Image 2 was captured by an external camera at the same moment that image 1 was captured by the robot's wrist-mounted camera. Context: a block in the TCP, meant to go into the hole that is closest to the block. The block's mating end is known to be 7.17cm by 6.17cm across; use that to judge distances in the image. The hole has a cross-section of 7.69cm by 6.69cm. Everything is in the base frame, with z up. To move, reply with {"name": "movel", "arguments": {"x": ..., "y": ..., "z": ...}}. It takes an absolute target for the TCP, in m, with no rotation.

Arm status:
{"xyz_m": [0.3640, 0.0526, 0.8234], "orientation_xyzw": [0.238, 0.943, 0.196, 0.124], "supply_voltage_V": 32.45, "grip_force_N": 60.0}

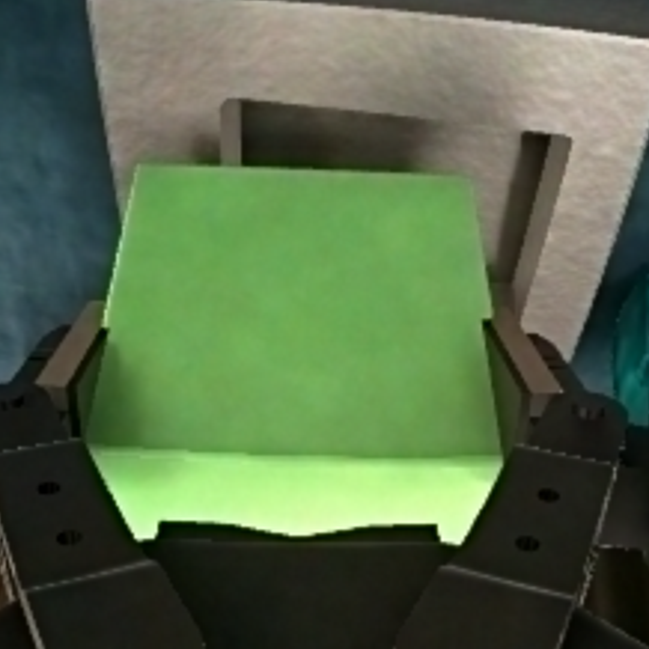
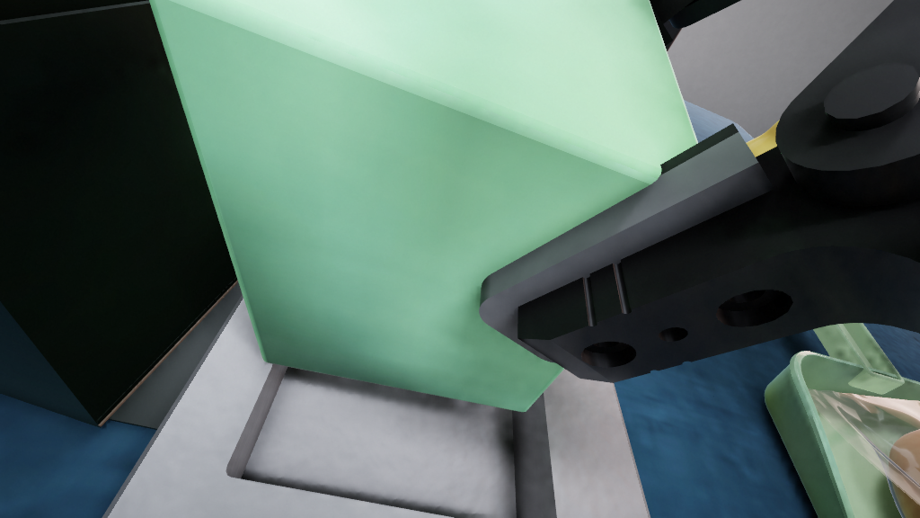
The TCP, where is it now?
[0.3640, 0.0526, 0.8234]
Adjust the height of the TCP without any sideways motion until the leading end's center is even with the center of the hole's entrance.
{"name": "movel", "arguments": {"x": 0.3640, "y": 0.0526, "z": 0.8170}}
